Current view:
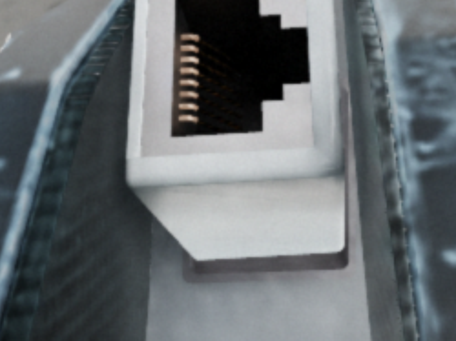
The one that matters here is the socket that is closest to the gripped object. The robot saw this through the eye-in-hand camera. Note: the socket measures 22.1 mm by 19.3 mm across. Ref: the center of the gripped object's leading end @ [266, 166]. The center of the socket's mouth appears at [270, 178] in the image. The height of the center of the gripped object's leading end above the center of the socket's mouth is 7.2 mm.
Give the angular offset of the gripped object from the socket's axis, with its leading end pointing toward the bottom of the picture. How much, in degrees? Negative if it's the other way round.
25
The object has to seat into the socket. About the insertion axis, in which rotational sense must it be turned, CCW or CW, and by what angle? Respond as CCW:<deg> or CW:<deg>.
CW:2
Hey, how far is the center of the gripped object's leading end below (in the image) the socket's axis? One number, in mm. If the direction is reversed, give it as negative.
-3
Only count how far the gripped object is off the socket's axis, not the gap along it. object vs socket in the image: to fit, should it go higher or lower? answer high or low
low
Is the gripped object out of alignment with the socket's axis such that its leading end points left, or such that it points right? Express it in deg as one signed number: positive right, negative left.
8
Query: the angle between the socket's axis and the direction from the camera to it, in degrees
12°
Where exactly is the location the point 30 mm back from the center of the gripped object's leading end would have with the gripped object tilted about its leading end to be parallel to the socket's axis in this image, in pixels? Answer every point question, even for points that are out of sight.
[290, 242]
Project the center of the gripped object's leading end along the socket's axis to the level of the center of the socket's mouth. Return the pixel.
[262, 155]
